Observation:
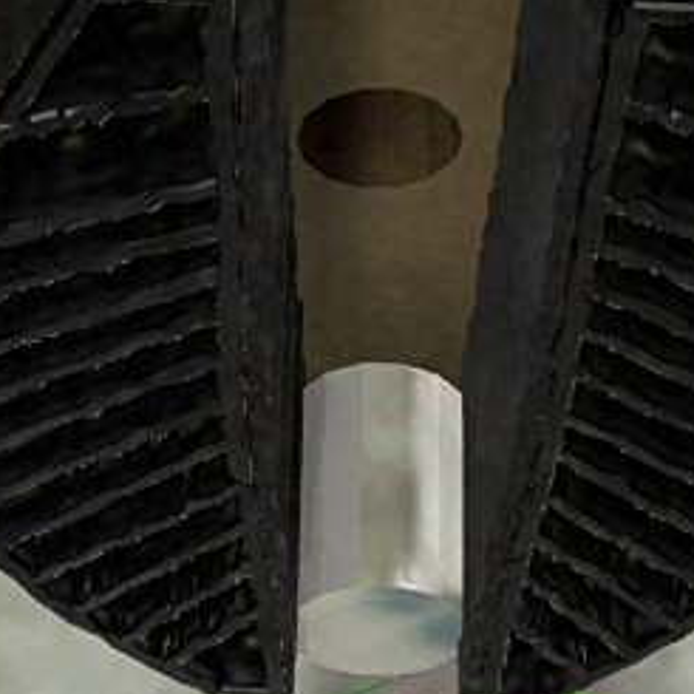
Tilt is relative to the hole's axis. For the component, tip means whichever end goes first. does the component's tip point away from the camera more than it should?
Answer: yes
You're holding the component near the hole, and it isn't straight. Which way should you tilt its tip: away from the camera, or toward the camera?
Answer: toward
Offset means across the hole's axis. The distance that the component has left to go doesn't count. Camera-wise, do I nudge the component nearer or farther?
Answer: farther
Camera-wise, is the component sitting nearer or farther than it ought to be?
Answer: nearer
